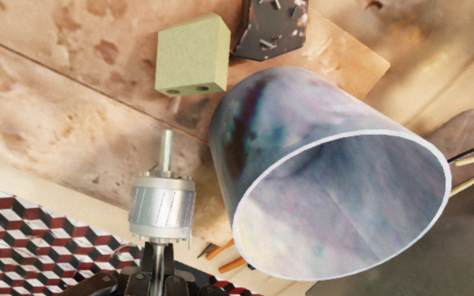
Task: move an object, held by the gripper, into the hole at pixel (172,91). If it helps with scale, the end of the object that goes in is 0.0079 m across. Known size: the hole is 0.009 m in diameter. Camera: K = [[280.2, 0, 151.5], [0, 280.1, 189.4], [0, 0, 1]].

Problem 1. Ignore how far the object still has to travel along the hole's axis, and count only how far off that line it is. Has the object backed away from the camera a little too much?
Yes
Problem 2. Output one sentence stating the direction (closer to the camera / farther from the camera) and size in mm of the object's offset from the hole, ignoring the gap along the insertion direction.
The object is 12.6 mm farther from the camera.
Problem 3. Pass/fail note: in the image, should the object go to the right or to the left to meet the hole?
To the right
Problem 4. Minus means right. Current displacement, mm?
1.5 mm
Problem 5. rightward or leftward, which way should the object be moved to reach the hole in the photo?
rightward
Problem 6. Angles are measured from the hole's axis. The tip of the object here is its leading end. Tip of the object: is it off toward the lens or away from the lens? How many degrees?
Away from the lens, 4°
